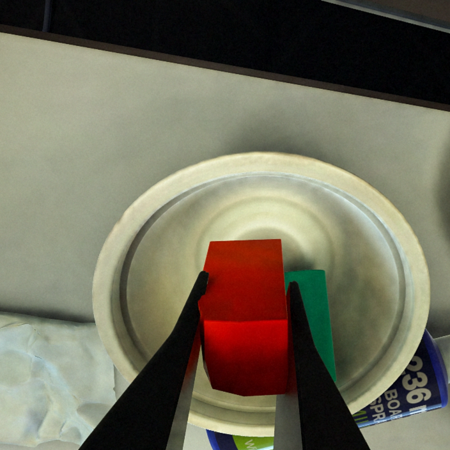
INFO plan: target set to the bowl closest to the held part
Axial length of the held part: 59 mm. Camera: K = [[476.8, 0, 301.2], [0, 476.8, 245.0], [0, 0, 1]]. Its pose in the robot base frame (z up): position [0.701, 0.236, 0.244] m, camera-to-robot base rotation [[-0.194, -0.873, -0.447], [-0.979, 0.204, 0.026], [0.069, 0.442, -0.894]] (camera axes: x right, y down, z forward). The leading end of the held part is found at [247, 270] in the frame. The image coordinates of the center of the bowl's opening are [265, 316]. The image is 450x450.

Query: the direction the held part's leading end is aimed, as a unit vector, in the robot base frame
[-0.02, 0.01, -1.00]

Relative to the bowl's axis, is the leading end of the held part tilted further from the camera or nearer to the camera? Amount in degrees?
1° further

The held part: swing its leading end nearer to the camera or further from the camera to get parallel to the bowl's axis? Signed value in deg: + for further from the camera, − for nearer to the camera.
-1

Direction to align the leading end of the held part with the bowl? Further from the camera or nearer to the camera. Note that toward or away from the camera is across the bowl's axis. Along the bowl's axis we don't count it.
Further

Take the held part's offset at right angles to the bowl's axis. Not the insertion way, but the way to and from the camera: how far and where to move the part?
29.0 mm farther from the camera

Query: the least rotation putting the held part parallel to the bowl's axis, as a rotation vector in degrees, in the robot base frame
[-1, -1, 0]

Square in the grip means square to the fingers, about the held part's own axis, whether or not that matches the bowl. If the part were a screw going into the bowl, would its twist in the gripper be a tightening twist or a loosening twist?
It would be a loosening twist of 10 degrees.

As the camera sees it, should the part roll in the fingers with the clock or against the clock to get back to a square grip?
with the clock

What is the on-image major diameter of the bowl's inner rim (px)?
300

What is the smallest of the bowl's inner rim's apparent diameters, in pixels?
251

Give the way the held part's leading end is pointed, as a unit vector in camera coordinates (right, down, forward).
[-0.07, -0.43, 0.90]

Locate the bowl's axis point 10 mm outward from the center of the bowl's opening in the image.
[265, 329]

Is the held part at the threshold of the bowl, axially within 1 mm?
No

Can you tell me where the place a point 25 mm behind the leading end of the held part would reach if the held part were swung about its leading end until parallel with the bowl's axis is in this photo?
[245, 303]

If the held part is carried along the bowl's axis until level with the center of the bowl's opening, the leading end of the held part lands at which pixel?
[248, 260]
